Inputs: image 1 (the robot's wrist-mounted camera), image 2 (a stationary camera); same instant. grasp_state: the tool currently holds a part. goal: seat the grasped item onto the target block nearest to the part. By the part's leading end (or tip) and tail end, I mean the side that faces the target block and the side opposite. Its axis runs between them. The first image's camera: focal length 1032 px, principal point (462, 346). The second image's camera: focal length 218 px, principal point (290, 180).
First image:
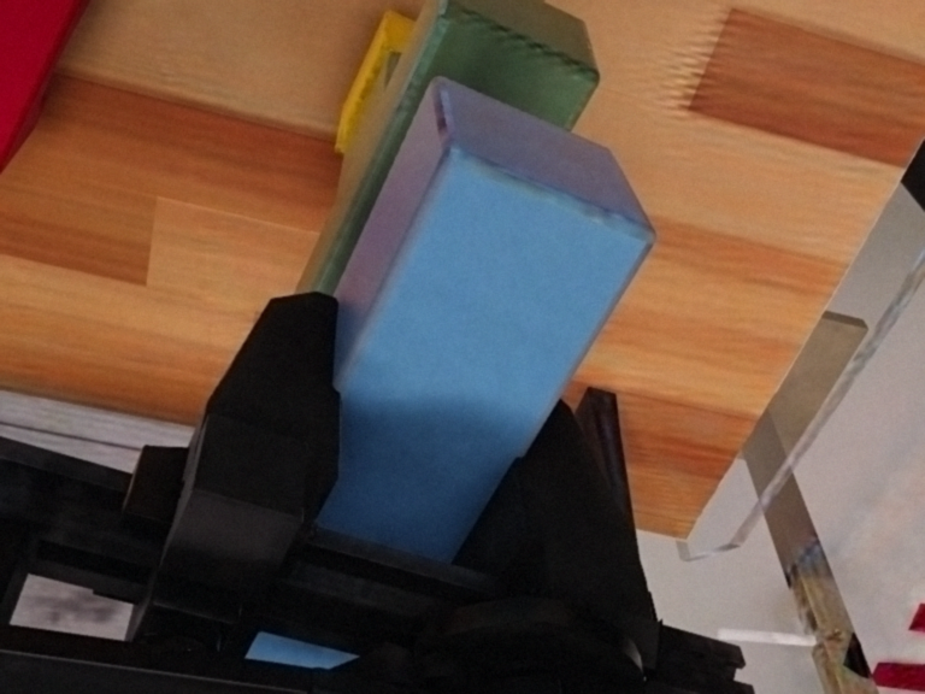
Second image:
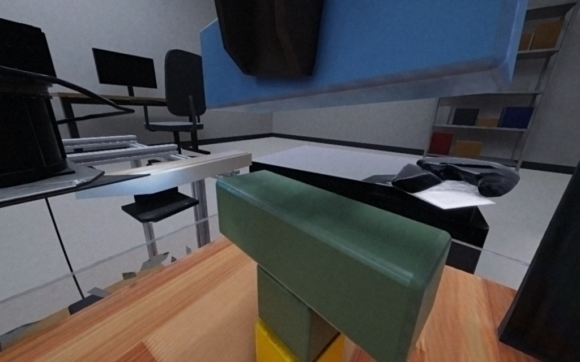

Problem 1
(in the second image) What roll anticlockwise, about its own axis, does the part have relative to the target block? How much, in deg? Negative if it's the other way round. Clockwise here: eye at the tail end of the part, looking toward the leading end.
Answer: 0
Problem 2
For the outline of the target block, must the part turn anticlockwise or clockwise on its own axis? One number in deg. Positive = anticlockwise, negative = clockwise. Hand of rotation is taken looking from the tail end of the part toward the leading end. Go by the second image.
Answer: 0
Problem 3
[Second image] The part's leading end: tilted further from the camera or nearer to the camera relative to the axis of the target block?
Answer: Nearer
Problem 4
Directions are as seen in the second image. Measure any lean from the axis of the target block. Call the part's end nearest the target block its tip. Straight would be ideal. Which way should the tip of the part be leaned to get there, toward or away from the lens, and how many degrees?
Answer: Away from the lens, 5°
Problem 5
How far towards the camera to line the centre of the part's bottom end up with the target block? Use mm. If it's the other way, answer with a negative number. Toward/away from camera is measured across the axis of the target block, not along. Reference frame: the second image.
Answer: -2.1
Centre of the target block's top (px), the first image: (419, 247)
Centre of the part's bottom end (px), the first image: (403, 354)
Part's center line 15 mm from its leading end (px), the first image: (406, 408)
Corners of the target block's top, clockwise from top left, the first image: (444, 2), (605, 78), (401, 432), (266, 385)
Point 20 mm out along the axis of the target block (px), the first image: (417, 306)
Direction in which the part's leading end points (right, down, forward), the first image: [-0.08, -0.53, 0.84]
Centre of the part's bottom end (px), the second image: (311, 103)
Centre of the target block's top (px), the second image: (306, 198)
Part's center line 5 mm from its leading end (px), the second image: (311, 86)
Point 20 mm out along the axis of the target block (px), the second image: (309, 145)
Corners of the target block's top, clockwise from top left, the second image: (213, 178), (265, 168), (454, 230), (422, 285)
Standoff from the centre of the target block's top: 33.3 mm
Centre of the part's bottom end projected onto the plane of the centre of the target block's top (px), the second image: (305, 200)
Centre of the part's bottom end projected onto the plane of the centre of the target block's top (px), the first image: (408, 249)
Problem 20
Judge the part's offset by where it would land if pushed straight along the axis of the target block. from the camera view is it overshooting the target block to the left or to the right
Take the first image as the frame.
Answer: to the left
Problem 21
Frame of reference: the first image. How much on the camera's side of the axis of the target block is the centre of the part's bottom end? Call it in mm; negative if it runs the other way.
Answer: -0.5
